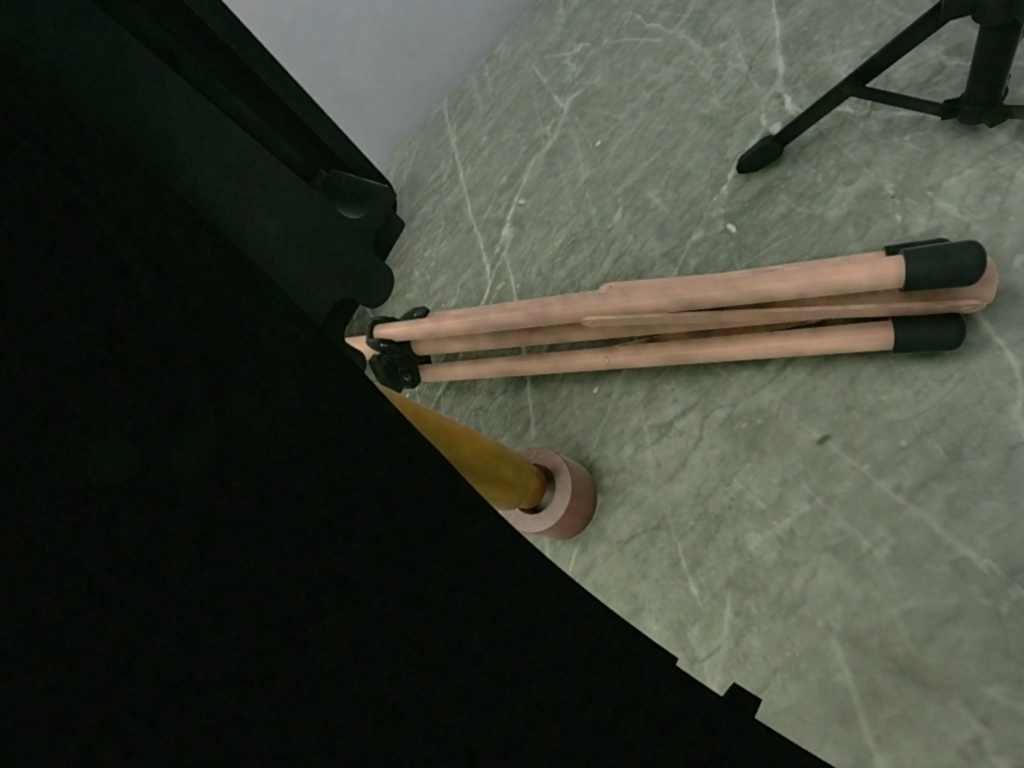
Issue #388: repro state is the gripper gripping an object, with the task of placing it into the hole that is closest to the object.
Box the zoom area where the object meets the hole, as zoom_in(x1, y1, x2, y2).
zoom_in(410, 380, 620, 590)
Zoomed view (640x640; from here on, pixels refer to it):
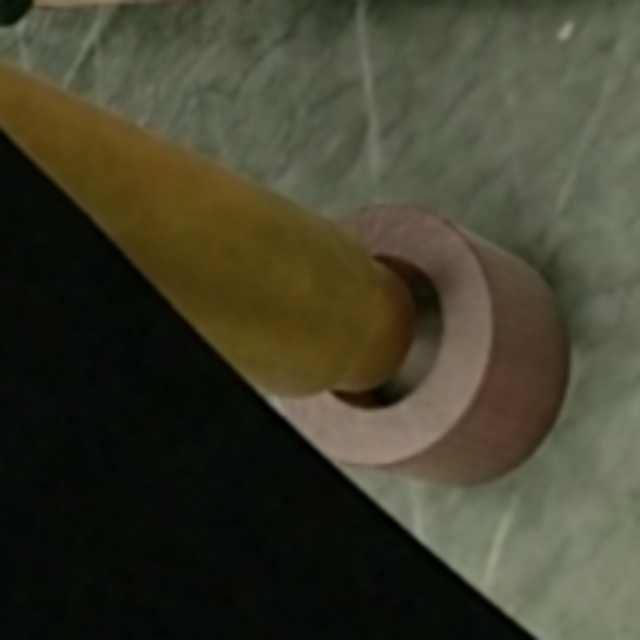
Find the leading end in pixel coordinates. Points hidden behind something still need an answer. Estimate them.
(360, 326)
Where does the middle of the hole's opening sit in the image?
(375, 330)
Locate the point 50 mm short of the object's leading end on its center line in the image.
(204, 272)
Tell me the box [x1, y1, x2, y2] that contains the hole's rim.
[310, 254, 443, 410]
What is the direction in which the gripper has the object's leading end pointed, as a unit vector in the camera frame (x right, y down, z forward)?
[0.51, 0.34, 0.79]
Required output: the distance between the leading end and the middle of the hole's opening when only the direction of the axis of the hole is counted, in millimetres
3 mm
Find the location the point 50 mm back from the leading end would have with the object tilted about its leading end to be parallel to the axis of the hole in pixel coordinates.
(193, 263)
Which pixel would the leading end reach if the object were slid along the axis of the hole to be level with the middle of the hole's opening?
(367, 328)
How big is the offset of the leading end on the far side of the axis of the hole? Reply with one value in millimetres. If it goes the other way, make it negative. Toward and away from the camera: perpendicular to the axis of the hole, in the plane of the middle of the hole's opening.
+2
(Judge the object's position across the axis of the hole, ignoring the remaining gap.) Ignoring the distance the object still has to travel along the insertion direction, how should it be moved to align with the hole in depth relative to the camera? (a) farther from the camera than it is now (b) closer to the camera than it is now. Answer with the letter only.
b
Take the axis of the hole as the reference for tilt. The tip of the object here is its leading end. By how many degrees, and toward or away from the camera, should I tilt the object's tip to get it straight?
3 degrees, toward the camera.
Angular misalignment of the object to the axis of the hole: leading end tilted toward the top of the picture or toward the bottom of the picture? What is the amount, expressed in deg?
up, 1°
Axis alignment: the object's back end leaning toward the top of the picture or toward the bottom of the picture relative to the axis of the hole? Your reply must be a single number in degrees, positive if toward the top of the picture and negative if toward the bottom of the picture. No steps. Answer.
-1
